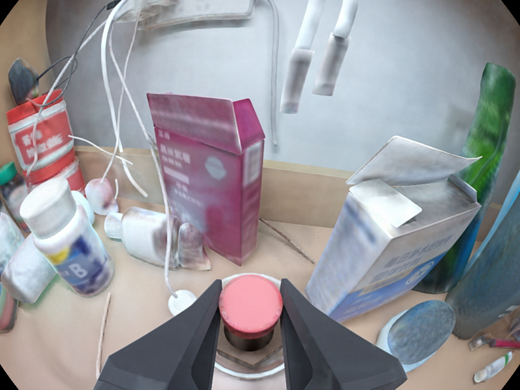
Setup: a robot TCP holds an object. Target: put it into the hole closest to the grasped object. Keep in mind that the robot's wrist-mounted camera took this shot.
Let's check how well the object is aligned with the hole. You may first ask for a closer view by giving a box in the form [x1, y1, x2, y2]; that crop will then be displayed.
[170, 260, 300, 390]
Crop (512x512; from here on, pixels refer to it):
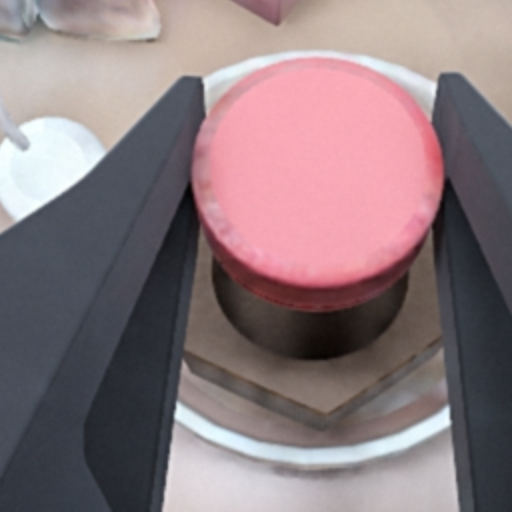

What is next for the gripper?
Tilt the object's top 6° away from the camera, pivoting on its leading end. Shift the object 1.6 mm away from the camera. Then slide it straight in.
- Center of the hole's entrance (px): (310, 269)
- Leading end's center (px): (315, 202)
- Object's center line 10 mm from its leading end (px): (316, 182)
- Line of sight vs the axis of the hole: 17°
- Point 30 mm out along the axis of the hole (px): (314, 212)
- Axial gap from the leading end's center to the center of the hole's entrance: 38.0 mm
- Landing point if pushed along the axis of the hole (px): (310, 277)
